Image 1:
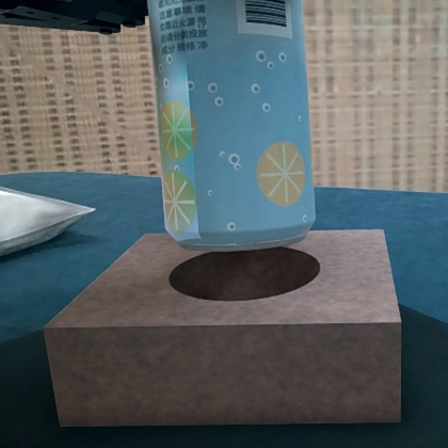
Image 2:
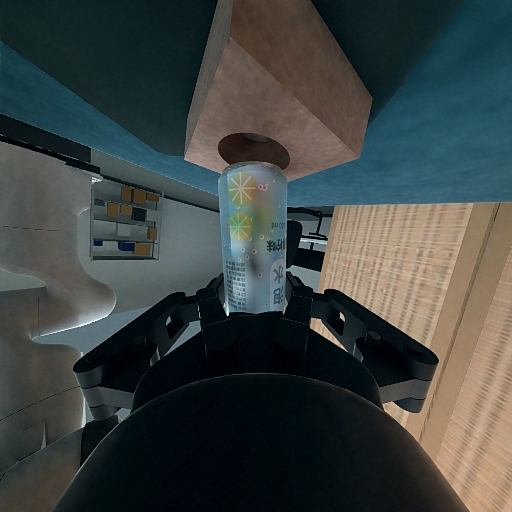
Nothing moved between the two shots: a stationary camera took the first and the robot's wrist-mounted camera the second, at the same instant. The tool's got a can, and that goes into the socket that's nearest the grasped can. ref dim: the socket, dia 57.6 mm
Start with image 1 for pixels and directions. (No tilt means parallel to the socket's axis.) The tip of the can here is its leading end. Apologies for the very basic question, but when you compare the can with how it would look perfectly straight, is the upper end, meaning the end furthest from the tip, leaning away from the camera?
Yes
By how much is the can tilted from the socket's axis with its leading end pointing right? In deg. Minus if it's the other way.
-1
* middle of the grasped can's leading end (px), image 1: (243, 241)
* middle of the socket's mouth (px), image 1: (246, 270)
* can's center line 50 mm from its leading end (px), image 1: (235, 108)
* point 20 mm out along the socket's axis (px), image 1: (242, 220)
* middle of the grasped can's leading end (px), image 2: (252, 173)
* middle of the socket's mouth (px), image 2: (254, 158)
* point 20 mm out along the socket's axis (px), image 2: (250, 184)
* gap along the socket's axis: 12 mm
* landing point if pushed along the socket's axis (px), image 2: (254, 158)
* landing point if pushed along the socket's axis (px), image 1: (245, 269)
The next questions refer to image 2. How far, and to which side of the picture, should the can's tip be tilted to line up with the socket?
10° to the right
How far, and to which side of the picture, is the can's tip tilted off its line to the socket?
10° to the left
